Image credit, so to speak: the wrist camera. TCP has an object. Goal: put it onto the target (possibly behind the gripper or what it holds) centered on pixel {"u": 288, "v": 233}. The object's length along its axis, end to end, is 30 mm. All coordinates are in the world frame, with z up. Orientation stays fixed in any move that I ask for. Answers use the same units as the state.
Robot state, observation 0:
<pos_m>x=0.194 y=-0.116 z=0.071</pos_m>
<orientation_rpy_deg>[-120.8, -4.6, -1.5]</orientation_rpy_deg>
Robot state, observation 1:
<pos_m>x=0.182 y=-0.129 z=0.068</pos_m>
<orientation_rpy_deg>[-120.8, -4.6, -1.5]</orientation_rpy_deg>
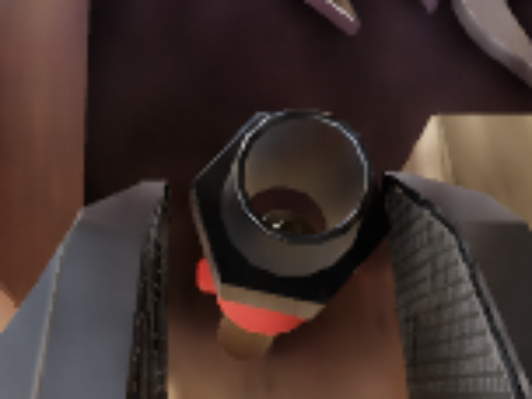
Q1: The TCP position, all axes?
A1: x=0.182 y=-0.129 z=0.068
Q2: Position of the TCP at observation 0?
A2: x=0.194 y=-0.116 z=0.071
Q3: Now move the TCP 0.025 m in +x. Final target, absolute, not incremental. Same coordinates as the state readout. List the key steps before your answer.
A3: Now at x=0.182 y=-0.129 z=0.068
Move by x=0.025 y=0.000 z=0.000
x: 0.182 + 0.025 = 0.207
y: -0.129 + 0.000 = -0.129
z: 0.068 + 0.000 = 0.068
So: x=0.207 y=-0.129 z=0.068
